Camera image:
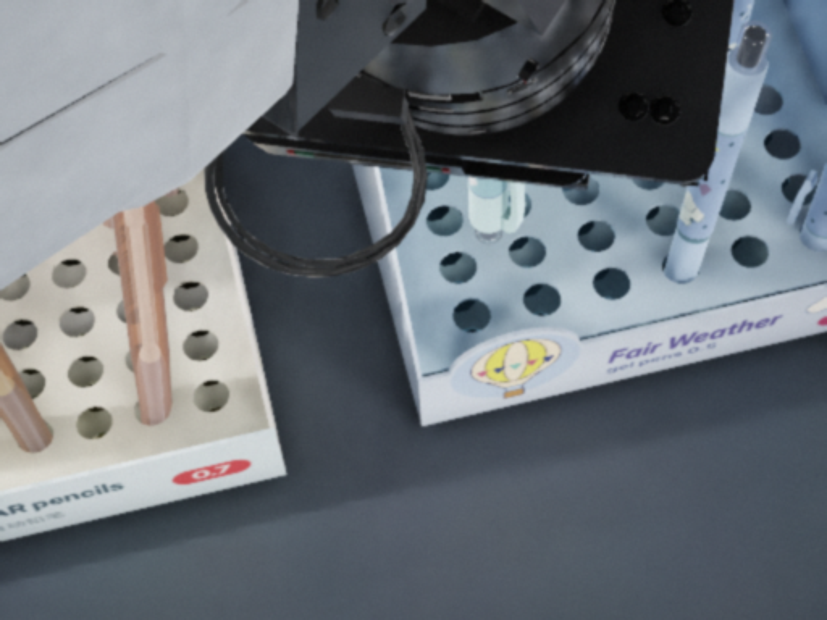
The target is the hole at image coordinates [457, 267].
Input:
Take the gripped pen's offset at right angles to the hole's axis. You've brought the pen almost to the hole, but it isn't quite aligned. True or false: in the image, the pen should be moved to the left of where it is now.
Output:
True
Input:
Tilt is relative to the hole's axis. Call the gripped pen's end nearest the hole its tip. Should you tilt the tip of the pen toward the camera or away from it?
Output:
toward
